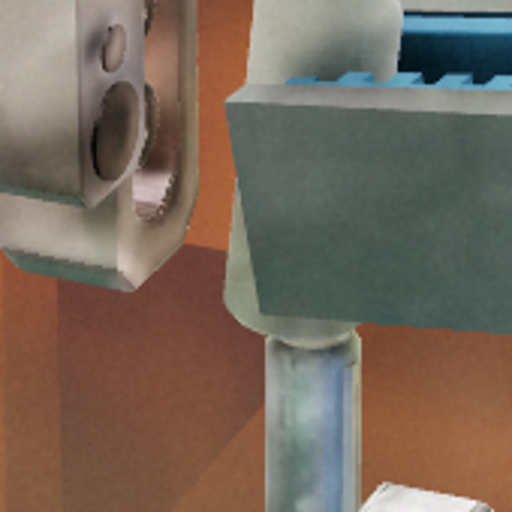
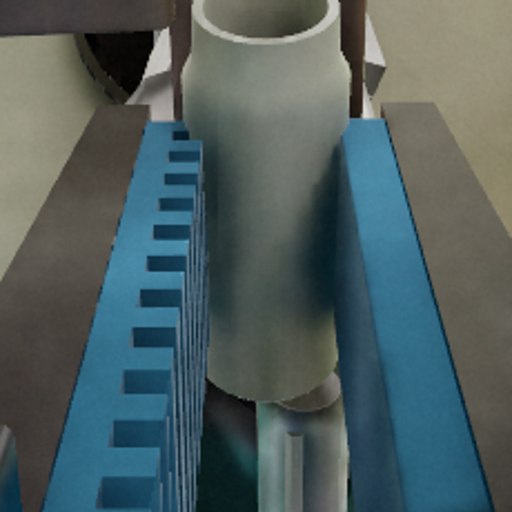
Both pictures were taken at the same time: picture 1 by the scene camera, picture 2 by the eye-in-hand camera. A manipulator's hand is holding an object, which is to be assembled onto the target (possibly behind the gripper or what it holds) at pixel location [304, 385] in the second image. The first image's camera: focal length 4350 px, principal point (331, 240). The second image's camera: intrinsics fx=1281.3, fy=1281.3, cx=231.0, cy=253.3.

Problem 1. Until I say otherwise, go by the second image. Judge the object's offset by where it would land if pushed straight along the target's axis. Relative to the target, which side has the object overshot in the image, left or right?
Left

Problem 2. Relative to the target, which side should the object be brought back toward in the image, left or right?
Right

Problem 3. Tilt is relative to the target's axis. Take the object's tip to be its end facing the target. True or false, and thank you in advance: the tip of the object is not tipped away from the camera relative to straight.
False

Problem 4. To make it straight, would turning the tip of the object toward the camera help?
Yes
